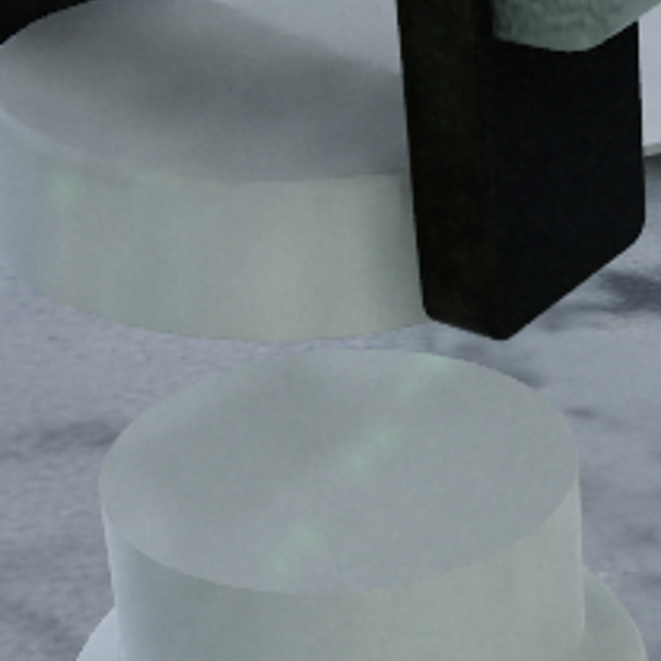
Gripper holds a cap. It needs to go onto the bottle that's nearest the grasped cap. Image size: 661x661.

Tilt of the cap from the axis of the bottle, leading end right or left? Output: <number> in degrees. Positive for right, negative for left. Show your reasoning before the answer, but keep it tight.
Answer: Leading end at (281, 220)
10 mm back along its center line: (278, 110)
If it were straight, that would be at (271, 112)
The difference has a component of 7.2 px right
At about 12.39 px/mm, that's 7.2 / 12.39 = 0.6 mm
Its tail end leans asin(0.6 / 10) = 3° that way, so its leading end points left
Final answer: -3
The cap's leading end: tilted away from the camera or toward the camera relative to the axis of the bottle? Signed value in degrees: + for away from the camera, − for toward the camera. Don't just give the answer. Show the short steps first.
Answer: If it were straight, the cap would be seen about 63° from end-on
It's seen about 66° from end-on
Its tail end leans 66 - 63 = 3° away from the camera, so its leading end points toward the camera
Final answer: -3
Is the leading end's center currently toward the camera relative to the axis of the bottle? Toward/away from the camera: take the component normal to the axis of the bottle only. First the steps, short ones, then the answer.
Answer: Leading end at (281, 220), bottle at (342, 461)
Gap along the axis ≈ 20.3 mm
Pushed straight on, it lands at (300, 424)
Its miss has a component of 40.0 px away from the camera
Scale that way ≈ 5.87 px/mm
Offset = 40.0 / 5.87 = 6.8 mm
Final answer: No
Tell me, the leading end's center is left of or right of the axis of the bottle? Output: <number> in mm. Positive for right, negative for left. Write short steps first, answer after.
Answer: Leading end at (281, 220), bottle at (342, 461)
Gap along the axis ≈ 20.3 mm
Pushed straight on, it lands at (300, 424)
Its miss has a component of 38.3 px left
Scale that way ≈ 11.73 px/mm
Offset = 38.3 / 11.73 = 3.3 mm
Final answer: -3.3
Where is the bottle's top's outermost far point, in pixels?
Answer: (331, 346)
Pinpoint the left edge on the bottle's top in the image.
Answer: (97, 482)
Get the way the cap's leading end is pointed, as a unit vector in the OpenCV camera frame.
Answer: [-0.09, 0.88, 0.46]
